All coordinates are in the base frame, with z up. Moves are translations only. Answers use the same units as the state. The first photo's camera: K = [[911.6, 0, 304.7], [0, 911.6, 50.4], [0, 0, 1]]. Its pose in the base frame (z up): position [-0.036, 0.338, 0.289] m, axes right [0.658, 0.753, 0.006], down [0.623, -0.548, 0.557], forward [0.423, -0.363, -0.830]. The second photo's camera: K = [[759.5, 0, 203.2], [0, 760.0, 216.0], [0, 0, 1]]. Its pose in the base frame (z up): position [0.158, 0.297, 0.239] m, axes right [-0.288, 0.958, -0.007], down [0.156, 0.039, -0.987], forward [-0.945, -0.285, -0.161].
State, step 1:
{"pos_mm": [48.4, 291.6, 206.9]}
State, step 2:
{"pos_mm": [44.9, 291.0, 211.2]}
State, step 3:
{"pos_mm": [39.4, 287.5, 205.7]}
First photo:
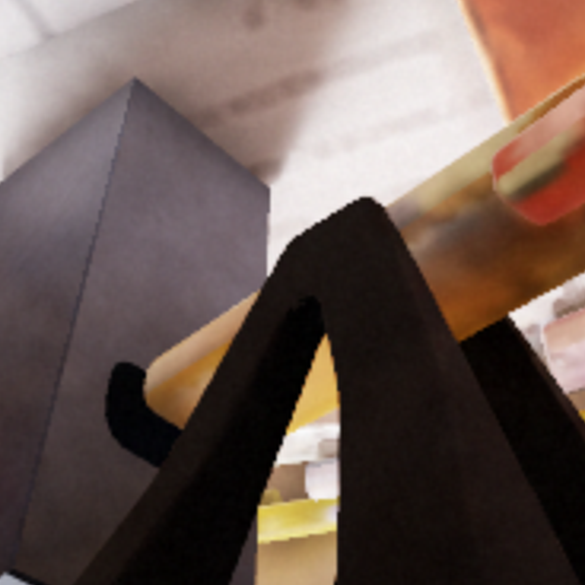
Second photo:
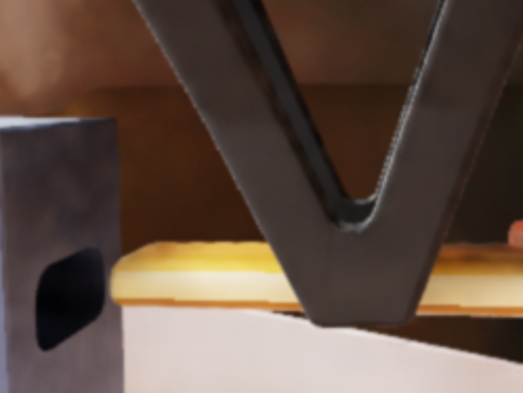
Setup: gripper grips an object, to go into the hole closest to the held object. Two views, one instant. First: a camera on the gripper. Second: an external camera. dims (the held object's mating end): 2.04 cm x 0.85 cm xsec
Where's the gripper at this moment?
[39.4, 287.5, 205.7]
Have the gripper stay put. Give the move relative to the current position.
[0.0, 0.0, 0.0]
